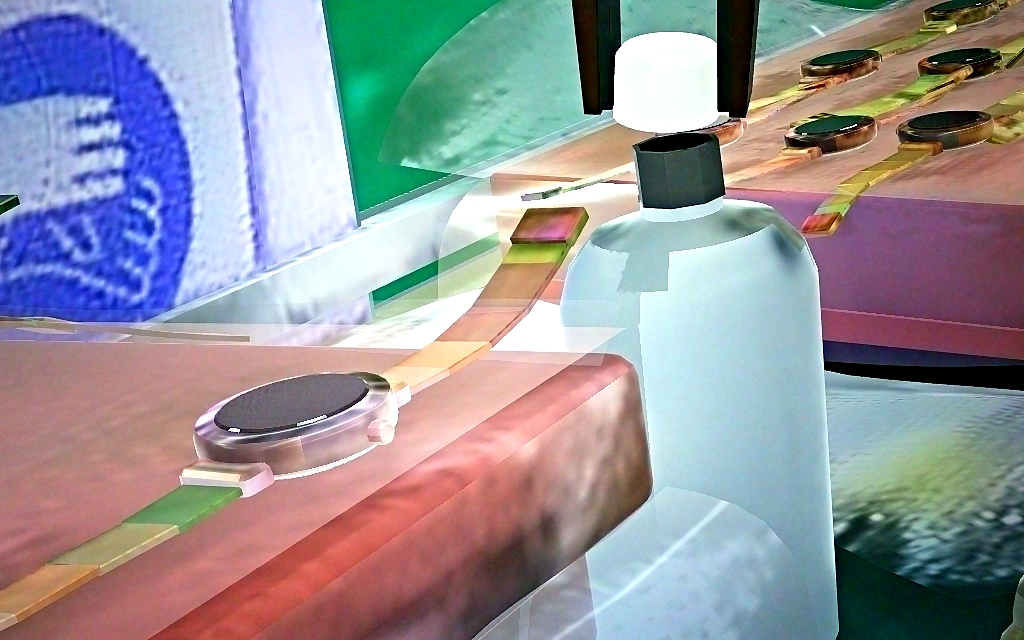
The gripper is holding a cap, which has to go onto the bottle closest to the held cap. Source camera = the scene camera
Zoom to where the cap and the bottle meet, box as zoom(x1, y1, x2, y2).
zoom(570, 0, 760, 190)
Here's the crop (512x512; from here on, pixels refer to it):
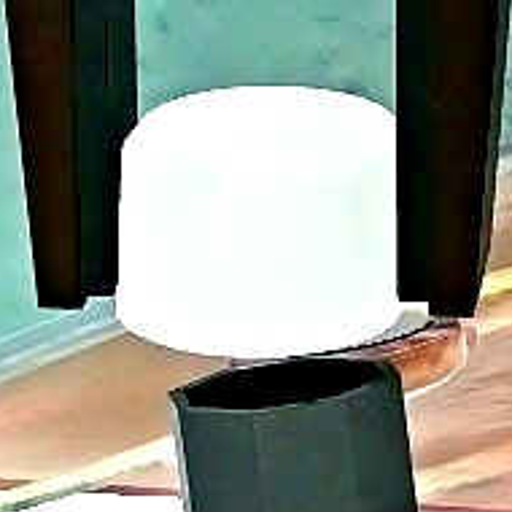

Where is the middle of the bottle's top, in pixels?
(281, 383)

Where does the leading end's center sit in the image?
(258, 306)

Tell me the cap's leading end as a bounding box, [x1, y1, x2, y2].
[116, 258, 401, 357]

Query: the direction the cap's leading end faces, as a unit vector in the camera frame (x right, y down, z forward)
[0.03, 0.90, 0.44]

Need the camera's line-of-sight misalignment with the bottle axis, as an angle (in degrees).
78 deg

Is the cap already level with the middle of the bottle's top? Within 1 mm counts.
no

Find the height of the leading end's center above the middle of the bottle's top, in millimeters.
7.0 mm

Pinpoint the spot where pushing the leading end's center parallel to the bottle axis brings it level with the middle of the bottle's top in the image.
(268, 376)

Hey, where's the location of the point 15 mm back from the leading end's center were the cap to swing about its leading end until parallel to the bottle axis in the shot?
(238, 156)

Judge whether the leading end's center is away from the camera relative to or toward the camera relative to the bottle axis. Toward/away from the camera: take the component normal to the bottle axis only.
away

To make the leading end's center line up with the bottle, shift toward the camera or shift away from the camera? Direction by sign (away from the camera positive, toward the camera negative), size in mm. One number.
-4.3

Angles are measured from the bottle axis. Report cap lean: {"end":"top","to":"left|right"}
{"end":"top","to":"right"}

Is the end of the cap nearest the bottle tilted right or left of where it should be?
left

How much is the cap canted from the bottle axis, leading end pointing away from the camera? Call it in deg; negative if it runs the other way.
9

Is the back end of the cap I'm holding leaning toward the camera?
Yes.

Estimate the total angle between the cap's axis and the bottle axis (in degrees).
11 deg
